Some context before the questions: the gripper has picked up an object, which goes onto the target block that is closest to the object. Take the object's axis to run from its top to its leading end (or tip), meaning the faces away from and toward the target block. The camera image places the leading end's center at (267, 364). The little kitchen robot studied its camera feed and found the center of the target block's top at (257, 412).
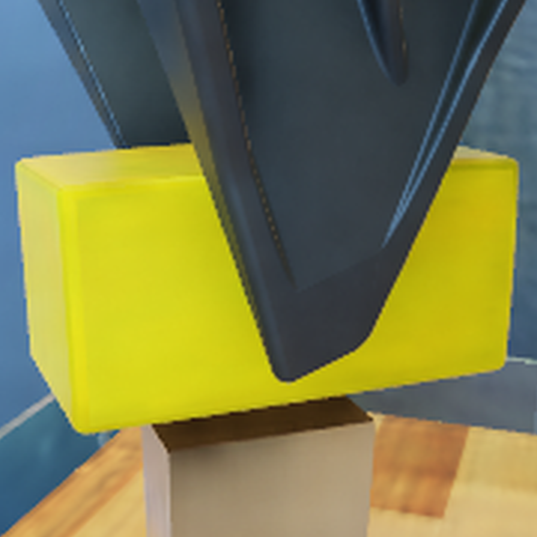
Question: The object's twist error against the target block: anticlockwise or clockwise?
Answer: The twist error is anticlockwise.
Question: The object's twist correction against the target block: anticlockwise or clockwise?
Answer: The twist correction is clockwise.
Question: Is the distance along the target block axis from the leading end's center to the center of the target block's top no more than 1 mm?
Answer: no
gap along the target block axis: 7.3 mm
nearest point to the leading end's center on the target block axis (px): (256, 363)
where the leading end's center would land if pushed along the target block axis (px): (267, 413)
